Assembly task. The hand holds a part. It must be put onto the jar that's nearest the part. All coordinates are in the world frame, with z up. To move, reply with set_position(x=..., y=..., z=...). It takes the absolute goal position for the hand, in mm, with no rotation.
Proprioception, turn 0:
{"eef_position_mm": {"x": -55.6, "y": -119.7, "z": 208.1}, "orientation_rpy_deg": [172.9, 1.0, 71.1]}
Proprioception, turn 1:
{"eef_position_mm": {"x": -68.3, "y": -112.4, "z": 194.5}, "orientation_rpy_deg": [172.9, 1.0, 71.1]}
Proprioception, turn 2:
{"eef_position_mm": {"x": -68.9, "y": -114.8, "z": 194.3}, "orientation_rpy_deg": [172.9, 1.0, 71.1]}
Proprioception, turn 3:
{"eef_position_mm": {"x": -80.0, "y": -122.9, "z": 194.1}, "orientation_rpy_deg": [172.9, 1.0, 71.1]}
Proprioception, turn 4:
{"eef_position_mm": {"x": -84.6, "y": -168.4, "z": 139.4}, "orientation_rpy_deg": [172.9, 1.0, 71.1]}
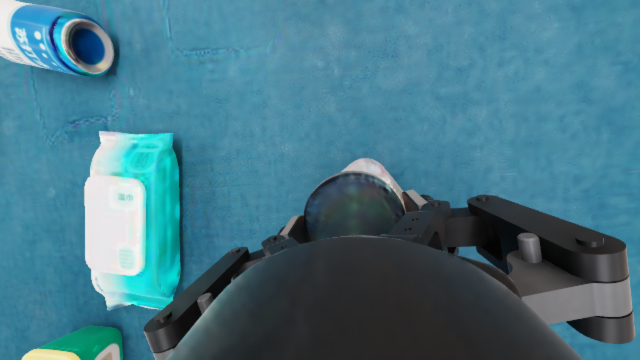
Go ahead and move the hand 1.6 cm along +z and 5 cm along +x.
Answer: set_position(x=-34.6, y=-168.4, z=155.4)
